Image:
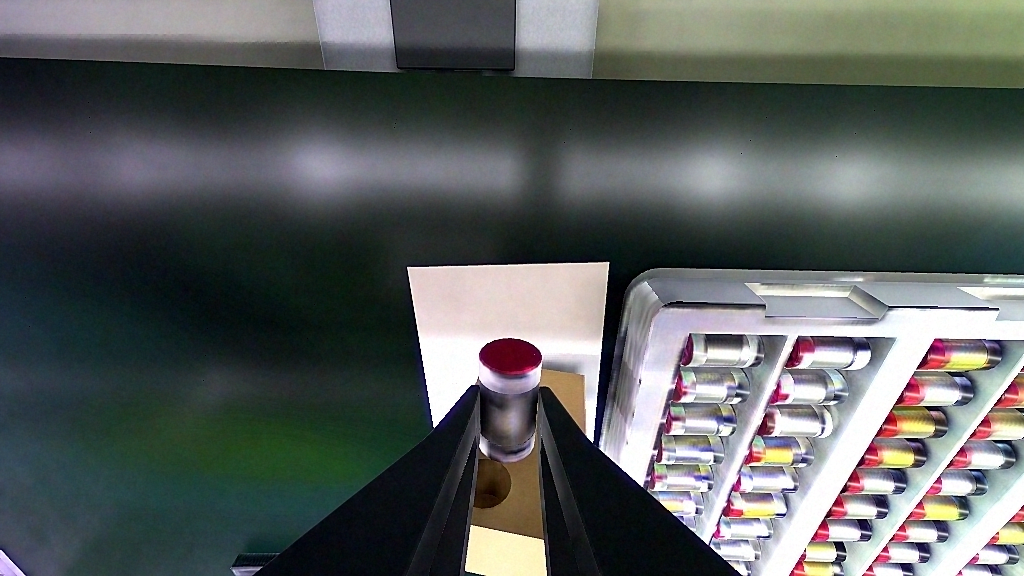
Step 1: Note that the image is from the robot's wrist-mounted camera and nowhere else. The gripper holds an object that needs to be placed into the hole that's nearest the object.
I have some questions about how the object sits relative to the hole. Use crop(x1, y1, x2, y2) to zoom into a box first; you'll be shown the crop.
crop(350, 306, 620, 576)
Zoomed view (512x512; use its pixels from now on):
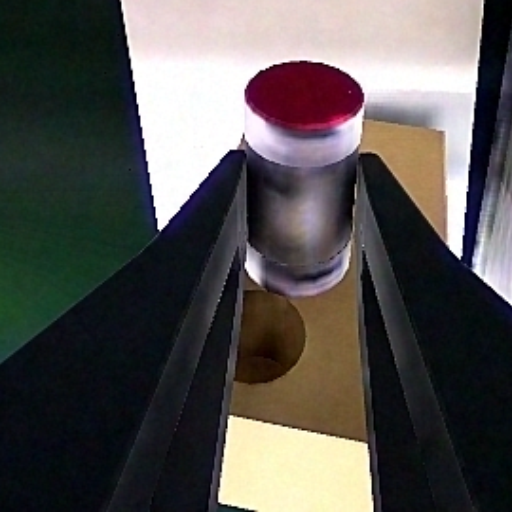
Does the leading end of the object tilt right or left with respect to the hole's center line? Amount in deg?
Right, 1 degree
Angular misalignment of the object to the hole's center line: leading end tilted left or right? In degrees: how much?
Right, 1 degree
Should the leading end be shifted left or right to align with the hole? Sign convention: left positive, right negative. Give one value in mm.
6.6
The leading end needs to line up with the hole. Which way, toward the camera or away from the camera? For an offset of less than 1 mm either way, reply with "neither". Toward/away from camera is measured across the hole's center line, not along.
neither
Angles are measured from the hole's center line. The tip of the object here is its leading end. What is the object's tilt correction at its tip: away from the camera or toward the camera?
The tip needs 3° away from the camera.
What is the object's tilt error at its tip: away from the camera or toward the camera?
The tip is off by 3° toward the camera.
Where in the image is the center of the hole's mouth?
(254, 333)
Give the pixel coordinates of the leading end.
(296, 254)
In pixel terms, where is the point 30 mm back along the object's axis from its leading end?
(303, 110)
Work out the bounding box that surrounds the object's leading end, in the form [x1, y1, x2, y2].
[242, 215, 349, 299]
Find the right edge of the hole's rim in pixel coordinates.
(306, 336)
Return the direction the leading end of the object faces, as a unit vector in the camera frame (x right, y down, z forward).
[-0.05, 0.92, 0.39]
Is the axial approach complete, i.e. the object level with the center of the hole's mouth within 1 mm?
No
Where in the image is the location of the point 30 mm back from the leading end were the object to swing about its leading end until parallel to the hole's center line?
(306, 116)
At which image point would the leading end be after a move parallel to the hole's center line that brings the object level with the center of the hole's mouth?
(289, 336)
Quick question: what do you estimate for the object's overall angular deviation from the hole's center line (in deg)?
3 degrees
